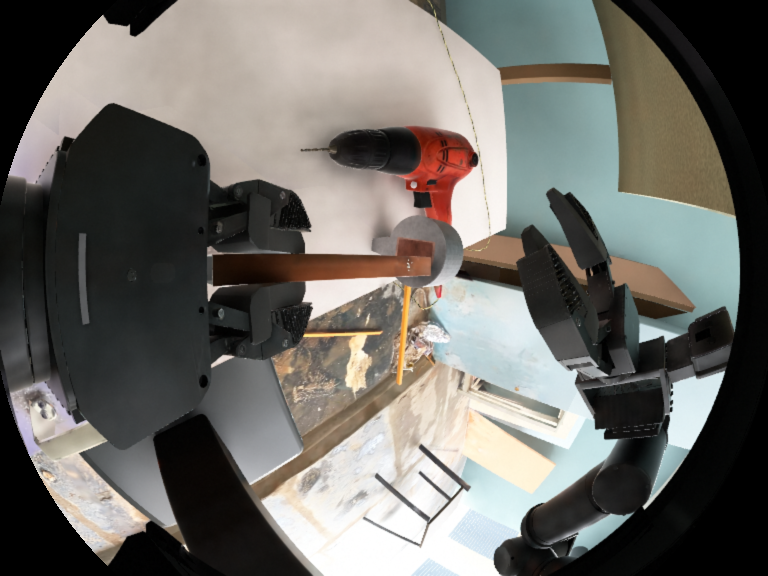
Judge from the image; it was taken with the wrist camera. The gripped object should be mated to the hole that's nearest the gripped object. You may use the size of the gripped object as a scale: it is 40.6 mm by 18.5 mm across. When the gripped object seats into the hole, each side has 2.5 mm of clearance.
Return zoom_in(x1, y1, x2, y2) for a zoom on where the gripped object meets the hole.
zoom_in(290, 190, 480, 380)
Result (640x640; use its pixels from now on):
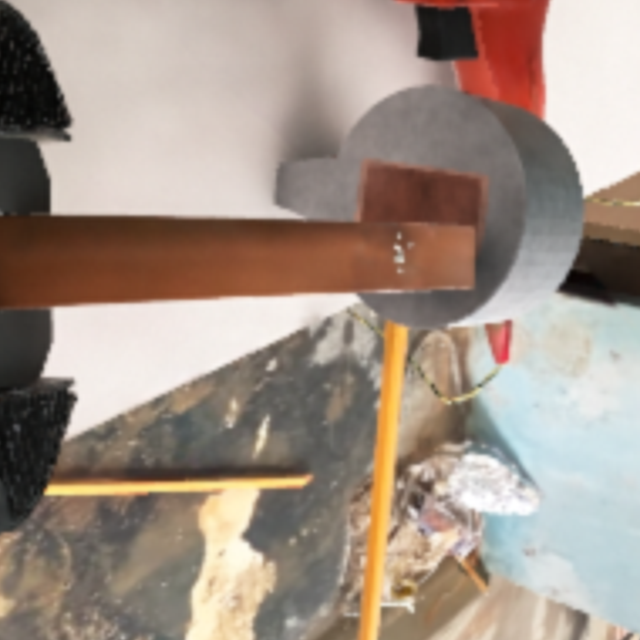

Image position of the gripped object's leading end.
x=422, y=255

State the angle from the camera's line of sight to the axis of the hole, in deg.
36°

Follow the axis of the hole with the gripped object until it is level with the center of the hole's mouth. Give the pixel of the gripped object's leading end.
x=434, y=255

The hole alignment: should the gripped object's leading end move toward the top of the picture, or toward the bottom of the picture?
Up

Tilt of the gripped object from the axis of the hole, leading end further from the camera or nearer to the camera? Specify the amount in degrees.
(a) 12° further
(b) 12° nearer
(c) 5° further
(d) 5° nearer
d

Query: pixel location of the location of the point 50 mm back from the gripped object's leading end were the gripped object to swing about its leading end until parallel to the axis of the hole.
x=313, y=255

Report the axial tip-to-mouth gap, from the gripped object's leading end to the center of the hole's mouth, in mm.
6.4 mm

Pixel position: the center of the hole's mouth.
x=418, y=206

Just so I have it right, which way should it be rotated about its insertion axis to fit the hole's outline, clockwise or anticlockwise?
Clockwise

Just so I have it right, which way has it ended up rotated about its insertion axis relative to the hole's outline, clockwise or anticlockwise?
Anticlockwise

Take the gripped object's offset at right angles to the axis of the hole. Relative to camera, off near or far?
Near

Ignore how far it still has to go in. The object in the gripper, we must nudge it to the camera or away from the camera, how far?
Away from the camera, 6.9 mm.

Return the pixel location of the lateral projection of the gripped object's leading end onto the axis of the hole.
x=406, y=205

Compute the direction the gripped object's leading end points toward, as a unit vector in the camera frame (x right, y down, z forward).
[0.73, -0.06, 0.68]

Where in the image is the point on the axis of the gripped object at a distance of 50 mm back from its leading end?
x=302, y=255
